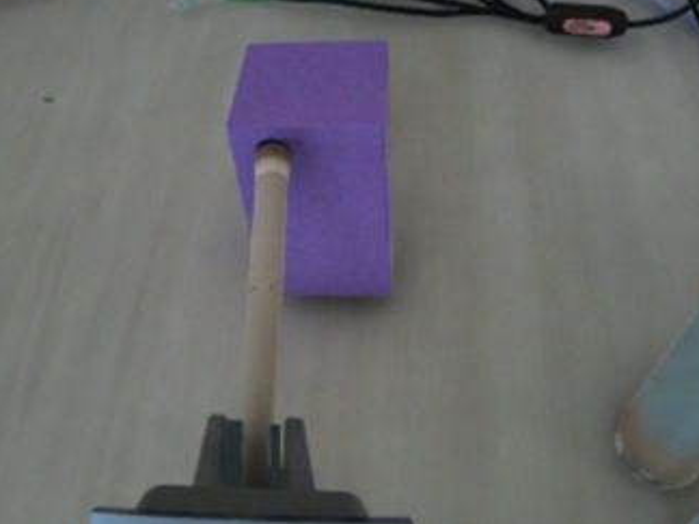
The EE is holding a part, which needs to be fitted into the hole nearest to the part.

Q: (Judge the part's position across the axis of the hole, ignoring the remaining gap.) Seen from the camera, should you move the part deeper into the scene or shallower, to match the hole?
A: Deeper
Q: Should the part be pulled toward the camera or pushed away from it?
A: pushed
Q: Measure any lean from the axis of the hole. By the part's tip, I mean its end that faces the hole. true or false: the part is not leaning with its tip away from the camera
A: true
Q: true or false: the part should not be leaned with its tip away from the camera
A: false
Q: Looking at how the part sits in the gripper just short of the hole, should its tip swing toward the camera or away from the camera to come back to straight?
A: Its tip should swing 2.1° away from the camera.
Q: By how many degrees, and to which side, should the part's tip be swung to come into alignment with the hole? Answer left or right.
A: 4.9 degrees, right
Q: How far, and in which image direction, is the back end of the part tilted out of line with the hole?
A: 4.9° to the right
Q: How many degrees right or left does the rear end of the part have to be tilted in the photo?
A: 4.9° left.
